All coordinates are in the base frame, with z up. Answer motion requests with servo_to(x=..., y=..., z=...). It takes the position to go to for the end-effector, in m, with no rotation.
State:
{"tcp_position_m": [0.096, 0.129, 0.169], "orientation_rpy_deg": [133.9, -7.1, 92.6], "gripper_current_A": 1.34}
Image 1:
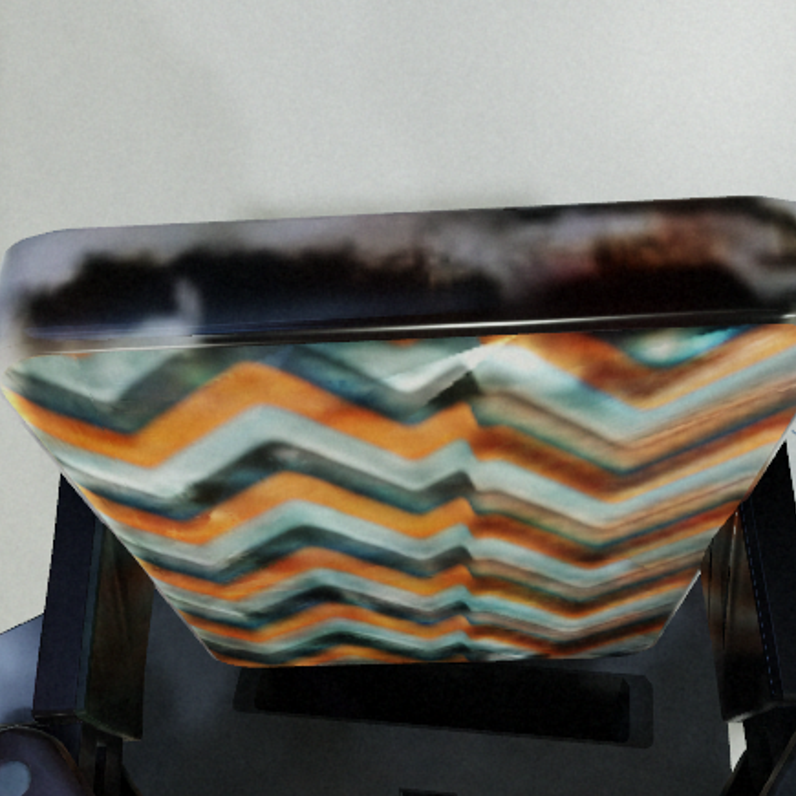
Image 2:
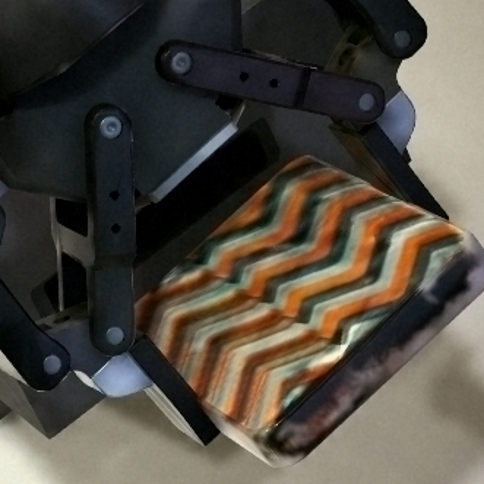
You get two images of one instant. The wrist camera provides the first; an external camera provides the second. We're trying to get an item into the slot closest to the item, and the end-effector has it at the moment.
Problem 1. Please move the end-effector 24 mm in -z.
servo_to(x=0.096, y=0.129, z=0.145)
